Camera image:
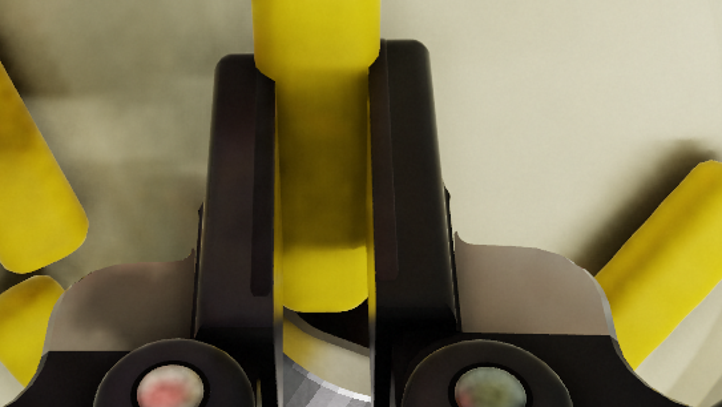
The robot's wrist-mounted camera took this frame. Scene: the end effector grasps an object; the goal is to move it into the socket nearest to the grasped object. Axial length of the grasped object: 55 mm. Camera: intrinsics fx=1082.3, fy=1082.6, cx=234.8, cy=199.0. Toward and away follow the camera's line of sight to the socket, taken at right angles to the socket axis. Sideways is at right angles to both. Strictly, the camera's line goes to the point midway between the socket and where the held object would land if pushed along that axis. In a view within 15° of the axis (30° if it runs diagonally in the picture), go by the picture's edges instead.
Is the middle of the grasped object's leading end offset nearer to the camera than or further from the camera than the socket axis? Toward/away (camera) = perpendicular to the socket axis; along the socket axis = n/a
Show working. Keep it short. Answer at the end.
Leading end at (320, 297), socket at (343, 302)
Gap along the axis ≈ 1.7 mm
Pushed straight in, it lands at (314, 307)
Its miss has a component of 20.3 px nearer to the camera
Scale that way ≈ 4.88 px/mm
Offset = 20.3 / 4.88 = 4.2 mm
Answer: nearer
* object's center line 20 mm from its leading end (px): (318, 160)
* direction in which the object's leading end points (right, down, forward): [0.06, 0.80, 0.60]
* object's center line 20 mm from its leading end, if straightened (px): (403, 174)
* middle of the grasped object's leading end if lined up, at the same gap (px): (349, 293)
